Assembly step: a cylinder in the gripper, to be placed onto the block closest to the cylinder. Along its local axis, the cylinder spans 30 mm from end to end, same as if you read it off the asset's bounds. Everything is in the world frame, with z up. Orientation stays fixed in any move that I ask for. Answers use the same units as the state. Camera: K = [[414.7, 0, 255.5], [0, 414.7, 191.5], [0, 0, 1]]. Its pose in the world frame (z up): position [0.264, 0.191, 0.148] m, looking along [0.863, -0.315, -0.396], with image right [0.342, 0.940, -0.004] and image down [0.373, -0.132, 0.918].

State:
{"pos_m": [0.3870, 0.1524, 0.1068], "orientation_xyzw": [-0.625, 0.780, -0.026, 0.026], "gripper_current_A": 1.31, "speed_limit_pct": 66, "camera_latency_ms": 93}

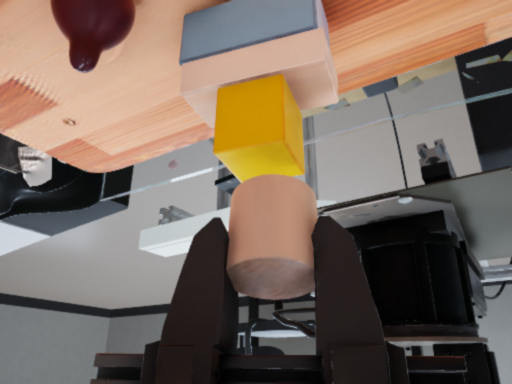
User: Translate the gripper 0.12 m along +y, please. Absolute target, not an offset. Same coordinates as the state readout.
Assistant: [0.3870, 0.2724, 0.1068]
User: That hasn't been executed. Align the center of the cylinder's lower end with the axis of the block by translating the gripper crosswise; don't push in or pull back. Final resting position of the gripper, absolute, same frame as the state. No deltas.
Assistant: [0.3963, 0.1445, 0.1068]
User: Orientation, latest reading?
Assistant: [-0.625, 0.780, -0.026, 0.026]
